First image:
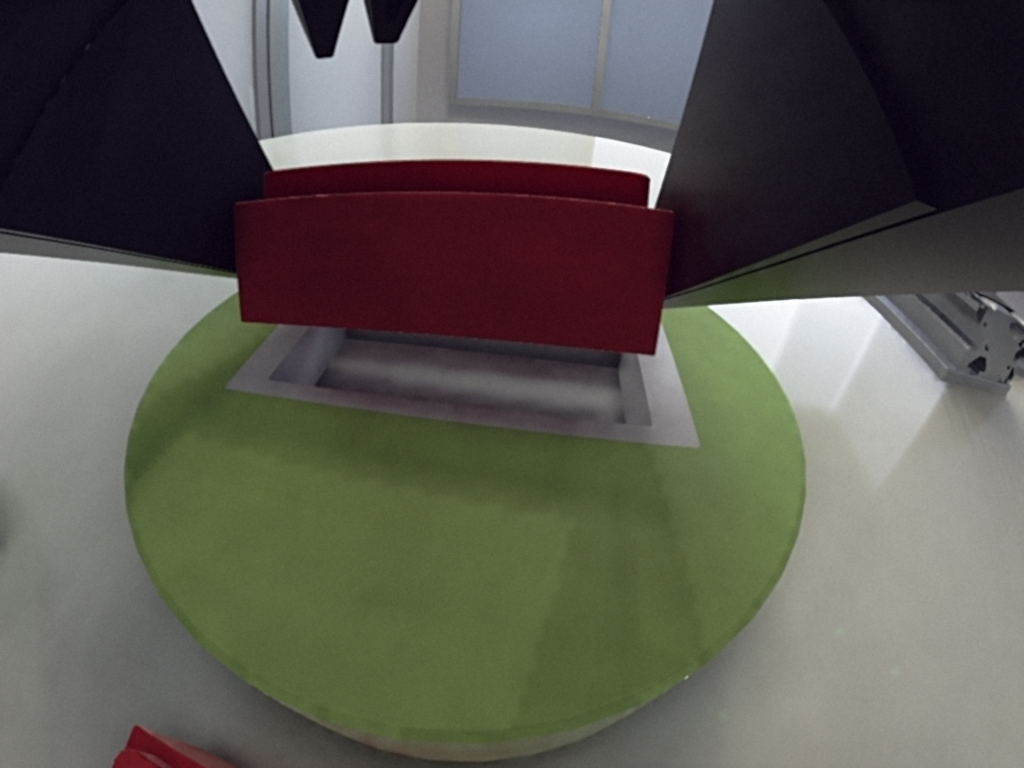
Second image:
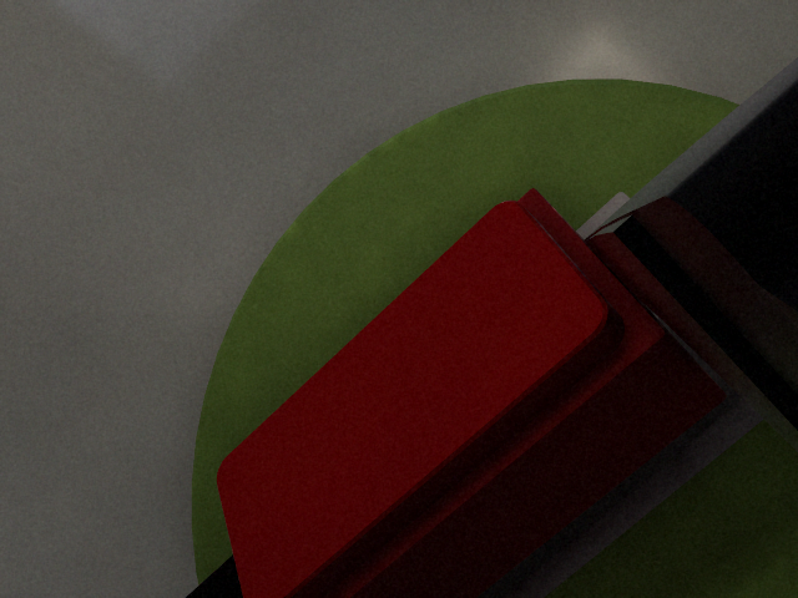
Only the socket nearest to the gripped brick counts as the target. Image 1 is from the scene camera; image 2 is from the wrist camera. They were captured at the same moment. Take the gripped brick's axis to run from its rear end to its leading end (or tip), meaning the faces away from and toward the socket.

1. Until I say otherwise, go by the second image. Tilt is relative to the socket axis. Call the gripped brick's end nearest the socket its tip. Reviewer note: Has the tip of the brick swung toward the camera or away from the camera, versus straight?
The tip has swung 15° toward the camera.

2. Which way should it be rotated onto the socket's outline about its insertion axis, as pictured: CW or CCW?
CCW

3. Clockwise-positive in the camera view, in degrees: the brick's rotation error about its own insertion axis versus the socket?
2°

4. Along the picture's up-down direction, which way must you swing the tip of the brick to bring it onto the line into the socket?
Upward

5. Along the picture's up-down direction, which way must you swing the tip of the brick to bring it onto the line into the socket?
Upward

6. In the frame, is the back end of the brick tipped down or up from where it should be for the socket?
up

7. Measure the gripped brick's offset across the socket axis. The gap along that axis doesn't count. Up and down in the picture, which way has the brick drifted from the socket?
Down

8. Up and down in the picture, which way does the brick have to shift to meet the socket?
Up
